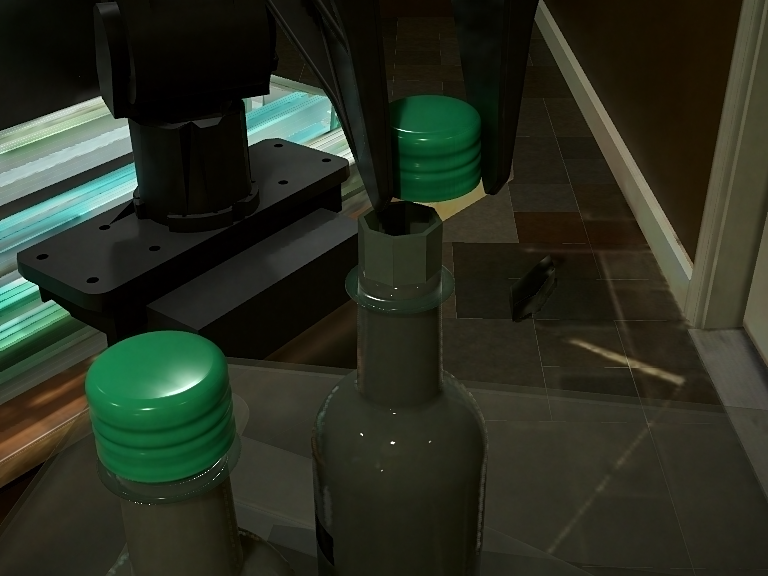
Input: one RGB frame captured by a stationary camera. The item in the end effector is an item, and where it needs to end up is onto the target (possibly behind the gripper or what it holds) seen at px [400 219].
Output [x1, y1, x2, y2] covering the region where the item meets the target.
[320, 70, 560, 310]
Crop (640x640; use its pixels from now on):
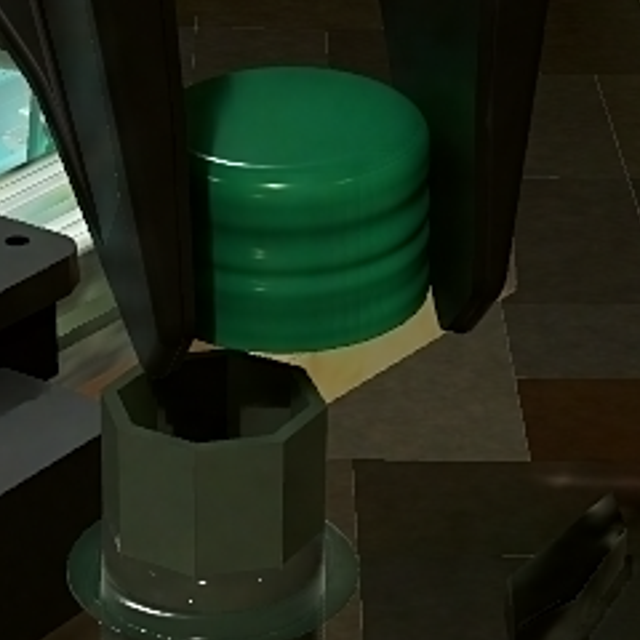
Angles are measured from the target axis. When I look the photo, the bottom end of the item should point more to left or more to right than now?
left
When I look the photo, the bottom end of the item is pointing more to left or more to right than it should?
right
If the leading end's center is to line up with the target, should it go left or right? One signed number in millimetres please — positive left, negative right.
6.4
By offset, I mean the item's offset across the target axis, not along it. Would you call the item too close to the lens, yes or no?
No
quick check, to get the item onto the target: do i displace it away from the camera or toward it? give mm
toward the camera, 8.9 mm
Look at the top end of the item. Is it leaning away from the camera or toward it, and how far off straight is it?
Toward the camera, 3.1 degrees
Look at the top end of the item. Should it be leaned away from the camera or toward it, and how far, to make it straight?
Away from the camera, 3.1 degrees
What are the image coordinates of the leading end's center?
(286, 286)
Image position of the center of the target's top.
(213, 398)
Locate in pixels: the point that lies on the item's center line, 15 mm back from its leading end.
(284, 132)
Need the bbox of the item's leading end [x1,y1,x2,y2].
[144, 223, 428, 356]
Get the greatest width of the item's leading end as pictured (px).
284 px
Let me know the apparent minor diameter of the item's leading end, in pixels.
132 px
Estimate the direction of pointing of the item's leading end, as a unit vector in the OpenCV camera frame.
[0.04, 0.83, 0.56]
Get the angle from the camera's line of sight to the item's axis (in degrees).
62.4°
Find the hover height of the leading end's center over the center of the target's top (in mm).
6.7 mm
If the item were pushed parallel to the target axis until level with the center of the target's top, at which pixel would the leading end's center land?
(285, 354)
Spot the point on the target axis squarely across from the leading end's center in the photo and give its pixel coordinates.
(213, 329)
